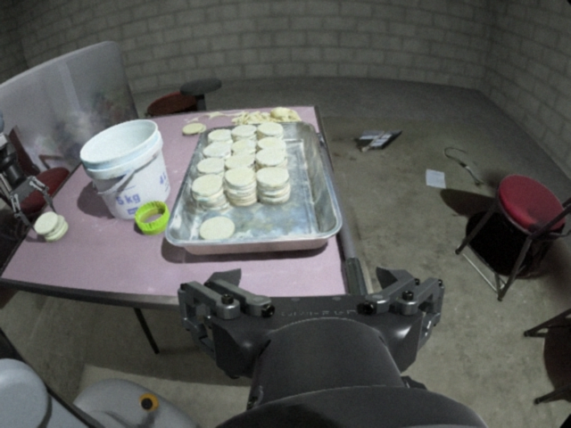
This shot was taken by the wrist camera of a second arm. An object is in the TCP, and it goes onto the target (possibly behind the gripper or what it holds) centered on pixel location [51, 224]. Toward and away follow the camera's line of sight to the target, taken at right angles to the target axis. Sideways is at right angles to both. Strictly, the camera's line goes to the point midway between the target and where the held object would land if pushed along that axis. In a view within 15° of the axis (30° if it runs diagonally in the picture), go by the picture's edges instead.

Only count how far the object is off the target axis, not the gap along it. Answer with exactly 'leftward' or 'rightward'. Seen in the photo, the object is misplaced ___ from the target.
leftward
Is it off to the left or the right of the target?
left
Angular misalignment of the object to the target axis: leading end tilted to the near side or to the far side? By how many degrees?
9 deg to the far side
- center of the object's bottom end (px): (46, 224)
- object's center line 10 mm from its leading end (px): (45, 221)
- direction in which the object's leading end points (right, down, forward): [-0.08, 0.67, 0.74]
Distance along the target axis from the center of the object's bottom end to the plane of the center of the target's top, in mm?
Can't tell exactly from this far: about 0 to 52 mm. A closer look would help.
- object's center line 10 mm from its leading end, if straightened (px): (45, 221)
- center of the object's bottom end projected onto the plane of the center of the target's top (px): (48, 226)
